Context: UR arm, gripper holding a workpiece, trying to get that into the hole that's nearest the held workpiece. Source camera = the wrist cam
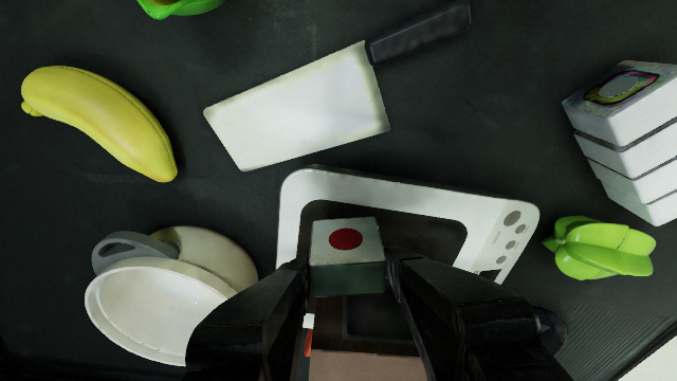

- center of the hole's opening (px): [380, 304]
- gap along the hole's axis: 13 mm
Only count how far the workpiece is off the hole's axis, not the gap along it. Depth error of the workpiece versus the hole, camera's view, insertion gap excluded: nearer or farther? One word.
farther
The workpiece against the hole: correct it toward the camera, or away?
toward the camera
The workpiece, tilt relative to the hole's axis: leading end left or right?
right
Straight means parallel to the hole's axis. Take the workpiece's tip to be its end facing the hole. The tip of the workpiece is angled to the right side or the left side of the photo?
It is angled to the right side.
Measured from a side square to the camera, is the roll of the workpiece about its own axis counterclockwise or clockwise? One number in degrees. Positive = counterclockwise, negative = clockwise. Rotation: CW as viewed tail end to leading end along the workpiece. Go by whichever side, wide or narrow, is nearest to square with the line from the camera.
0.6
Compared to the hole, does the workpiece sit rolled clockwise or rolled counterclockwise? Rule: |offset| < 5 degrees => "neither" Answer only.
neither
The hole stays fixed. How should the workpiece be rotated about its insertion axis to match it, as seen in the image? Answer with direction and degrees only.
clockwise 3.0 degrees
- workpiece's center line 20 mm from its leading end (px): [345, 241]
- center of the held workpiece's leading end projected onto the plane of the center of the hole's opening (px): [345, 284]
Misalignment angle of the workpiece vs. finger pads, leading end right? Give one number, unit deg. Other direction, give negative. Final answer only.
0.1
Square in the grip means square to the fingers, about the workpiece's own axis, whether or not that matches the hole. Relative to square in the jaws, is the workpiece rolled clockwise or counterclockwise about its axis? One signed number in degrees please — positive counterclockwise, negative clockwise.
-0.7
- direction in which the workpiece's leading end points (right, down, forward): [0.06, 0.87, 0.48]
